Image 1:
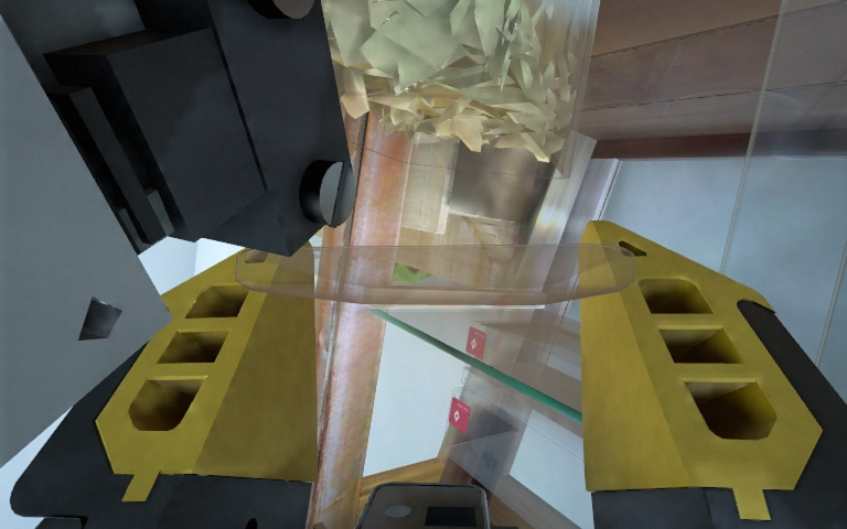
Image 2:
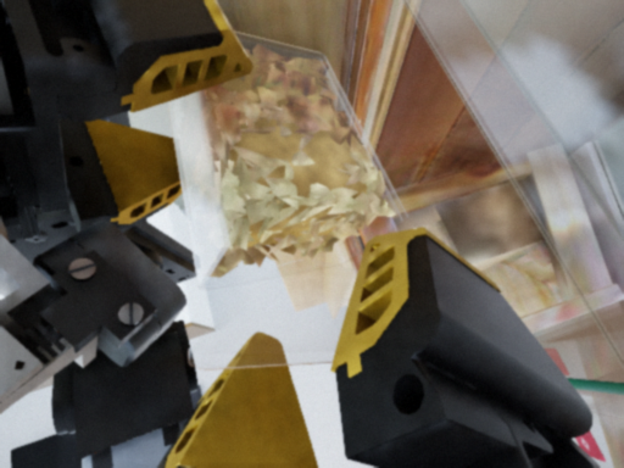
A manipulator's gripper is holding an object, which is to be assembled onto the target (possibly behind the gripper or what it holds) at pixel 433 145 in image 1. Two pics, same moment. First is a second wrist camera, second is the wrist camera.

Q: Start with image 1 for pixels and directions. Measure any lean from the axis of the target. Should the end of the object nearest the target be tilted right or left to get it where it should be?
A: right
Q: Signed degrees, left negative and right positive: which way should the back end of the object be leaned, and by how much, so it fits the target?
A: -8.7°
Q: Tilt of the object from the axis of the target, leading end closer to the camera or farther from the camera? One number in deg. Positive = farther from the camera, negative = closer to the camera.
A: 12.8
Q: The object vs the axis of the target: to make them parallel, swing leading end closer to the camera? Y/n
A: yes
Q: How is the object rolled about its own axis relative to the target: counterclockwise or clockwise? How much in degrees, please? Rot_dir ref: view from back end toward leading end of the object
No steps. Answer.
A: 17.1° clockwise
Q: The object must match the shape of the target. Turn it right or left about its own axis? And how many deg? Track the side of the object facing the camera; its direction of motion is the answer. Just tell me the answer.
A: 17.1° left
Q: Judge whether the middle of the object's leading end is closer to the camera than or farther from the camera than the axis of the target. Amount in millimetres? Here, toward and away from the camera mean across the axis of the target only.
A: 12.1 mm closer
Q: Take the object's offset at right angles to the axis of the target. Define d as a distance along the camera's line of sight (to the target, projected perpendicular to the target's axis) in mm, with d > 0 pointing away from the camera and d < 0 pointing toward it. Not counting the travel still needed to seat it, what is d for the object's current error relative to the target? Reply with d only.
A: -12.1
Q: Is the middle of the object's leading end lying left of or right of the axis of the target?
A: right
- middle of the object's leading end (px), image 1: [442, 274]
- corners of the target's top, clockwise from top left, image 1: [202, 85], [511, 96], [574, 182], [403, 164]
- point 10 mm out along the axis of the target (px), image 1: [427, 182]
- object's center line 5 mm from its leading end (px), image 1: [442, 294]
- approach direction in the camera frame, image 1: [0.16, -0.98, -0.10]
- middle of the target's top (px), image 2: [306, 253]
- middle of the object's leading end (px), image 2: [327, 319]
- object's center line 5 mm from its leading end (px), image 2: [331, 330]
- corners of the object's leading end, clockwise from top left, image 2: [178, 356], [287, 251], [448, 289], [347, 351]
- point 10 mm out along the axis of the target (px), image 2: [312, 273]
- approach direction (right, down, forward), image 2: [-0.31, -0.89, 0.32]
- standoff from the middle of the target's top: 33.2 mm
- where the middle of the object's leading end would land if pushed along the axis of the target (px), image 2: [302, 245]
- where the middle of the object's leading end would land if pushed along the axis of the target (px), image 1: [464, 142]
